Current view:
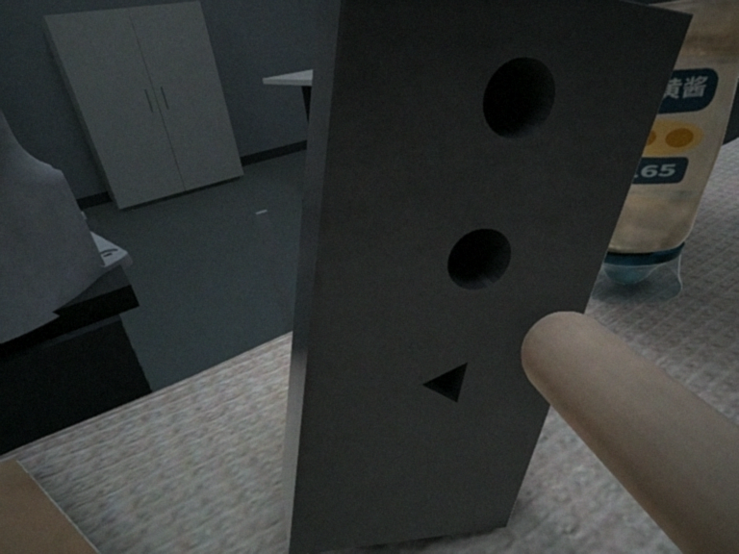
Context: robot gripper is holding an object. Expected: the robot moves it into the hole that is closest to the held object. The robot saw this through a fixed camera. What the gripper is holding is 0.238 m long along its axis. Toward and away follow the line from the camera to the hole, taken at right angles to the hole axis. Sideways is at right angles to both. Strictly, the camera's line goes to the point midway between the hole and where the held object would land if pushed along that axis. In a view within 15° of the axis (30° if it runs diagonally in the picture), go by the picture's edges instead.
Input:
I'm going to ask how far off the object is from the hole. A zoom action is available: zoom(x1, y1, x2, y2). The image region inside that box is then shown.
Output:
zoom(309, 120, 739, 550)
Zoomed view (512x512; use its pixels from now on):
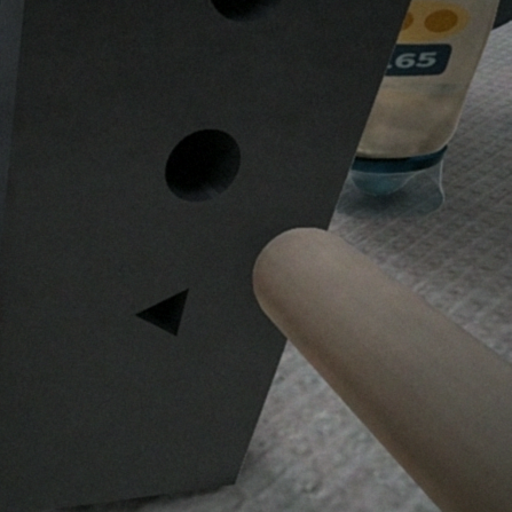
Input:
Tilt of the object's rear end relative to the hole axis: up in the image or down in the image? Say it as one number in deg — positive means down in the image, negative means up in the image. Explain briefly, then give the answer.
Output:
Leading end at (285, 260)
20 mm back along its center line: (381, 345)
If it were straight, that would be at (379, 351)
The difference has a component of 6.2 px up in the image
At about 8.53 px/mm, that's 6.2 / 8.53 = 0.7 mm
Its rear end leans asin(0.7 / 20) = 2° that way, so its leading end points down in the image
Final answer: -2
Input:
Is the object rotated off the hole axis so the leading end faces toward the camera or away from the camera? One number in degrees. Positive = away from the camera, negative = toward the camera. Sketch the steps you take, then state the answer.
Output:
If it were straight, the object would be seen about 47° from end-on
It's seen about 45° from end-on
Its rear end leans 47 - 45 = 2° toward the camera, so its leading end points away from the camera
Final answer: 2
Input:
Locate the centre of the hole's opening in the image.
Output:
(203, 166)
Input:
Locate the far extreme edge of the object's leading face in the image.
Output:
(308, 281)
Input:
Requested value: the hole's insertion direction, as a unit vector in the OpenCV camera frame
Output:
[-0.23, -0.43, 0.87]
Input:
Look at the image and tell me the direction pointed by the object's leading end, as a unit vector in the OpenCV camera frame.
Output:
[-0.23, -0.38, 0.89]
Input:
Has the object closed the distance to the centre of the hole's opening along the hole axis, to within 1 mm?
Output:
no
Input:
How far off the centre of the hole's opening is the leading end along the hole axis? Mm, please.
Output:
32.4 mm
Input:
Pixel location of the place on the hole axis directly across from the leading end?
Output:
(296, 252)
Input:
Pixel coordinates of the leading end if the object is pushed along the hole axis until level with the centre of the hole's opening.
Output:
(195, 172)
